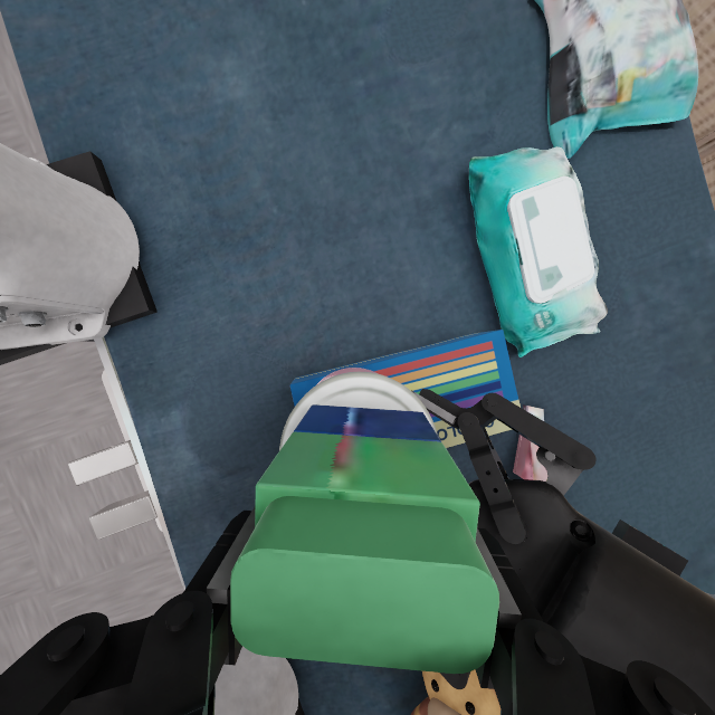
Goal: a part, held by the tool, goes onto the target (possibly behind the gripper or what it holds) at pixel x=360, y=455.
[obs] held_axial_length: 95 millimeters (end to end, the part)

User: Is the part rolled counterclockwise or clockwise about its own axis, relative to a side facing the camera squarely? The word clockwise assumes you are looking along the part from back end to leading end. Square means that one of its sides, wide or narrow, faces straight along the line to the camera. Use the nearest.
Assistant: Clockwise

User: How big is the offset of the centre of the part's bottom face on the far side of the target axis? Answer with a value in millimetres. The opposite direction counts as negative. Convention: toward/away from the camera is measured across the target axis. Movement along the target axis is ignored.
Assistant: 1

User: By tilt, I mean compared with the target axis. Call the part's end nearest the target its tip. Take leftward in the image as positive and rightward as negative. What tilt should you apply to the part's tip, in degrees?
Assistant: 6°

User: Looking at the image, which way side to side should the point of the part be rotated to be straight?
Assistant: Left

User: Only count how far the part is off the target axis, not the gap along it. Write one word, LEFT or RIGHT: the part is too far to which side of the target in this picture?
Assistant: RIGHT

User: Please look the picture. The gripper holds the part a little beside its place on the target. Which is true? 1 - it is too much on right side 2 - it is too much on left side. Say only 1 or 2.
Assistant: 1

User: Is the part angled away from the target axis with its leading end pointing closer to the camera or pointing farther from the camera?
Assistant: Closer

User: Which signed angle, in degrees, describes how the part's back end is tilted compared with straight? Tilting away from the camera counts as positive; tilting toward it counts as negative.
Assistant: +5°

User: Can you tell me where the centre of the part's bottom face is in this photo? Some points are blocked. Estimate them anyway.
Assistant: (363, 460)

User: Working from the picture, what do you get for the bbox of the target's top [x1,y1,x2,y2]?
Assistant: [280, 374, 439, 535]

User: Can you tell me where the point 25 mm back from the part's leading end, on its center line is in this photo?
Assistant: (363, 487)

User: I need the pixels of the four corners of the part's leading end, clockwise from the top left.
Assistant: (311, 403), (423, 411), (414, 515), (307, 507)

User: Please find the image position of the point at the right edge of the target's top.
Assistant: (439, 440)

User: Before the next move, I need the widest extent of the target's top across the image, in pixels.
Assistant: 162

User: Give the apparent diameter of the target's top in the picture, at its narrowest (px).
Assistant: 157

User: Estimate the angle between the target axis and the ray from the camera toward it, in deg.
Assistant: 20

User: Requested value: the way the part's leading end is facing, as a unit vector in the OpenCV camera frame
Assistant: [0.04, -0.12, 0.99]

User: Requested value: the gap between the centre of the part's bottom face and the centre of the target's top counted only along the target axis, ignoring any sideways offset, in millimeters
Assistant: 7

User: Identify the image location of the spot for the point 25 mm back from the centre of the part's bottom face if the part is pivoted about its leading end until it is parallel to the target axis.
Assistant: (367, 481)

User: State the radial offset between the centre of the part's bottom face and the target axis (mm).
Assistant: 1
